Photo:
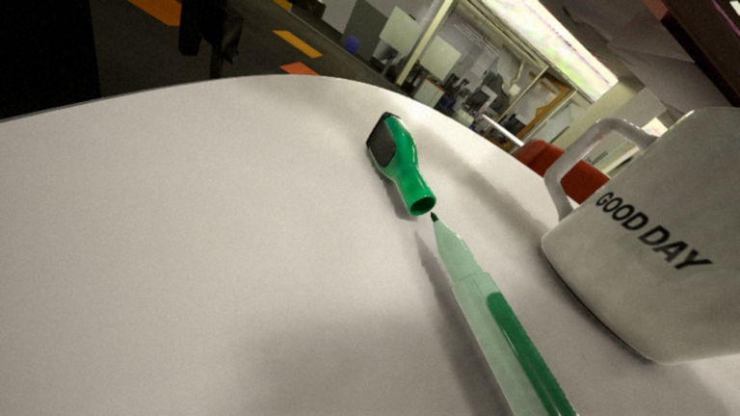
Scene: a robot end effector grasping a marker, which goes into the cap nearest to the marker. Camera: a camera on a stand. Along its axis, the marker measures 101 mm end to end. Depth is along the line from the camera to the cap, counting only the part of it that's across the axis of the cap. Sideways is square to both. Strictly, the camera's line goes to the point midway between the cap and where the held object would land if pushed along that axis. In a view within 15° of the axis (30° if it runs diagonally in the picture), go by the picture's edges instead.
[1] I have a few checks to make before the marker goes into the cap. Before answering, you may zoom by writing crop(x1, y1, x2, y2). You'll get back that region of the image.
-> crop(380, 150, 490, 260)
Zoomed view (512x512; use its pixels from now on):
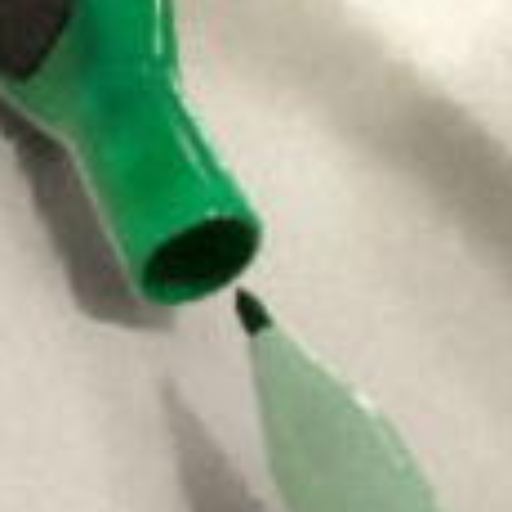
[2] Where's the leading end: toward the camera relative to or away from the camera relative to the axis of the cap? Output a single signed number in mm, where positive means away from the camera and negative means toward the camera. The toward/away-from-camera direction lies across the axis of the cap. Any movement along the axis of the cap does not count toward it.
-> -1
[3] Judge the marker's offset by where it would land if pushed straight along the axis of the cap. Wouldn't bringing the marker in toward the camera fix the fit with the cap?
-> No
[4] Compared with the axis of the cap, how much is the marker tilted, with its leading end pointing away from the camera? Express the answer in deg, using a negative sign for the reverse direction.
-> +1
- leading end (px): (235, 283)
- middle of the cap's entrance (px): (198, 261)
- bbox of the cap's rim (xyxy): [140, 218, 254, 301]
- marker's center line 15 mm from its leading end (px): (336, 464)
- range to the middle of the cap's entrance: 8.3 cm
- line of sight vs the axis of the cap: 57°
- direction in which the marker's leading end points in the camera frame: [-0.25, -0.73, 0.63]
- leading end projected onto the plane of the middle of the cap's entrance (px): (213, 244)
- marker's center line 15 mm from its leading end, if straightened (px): (336, 466)
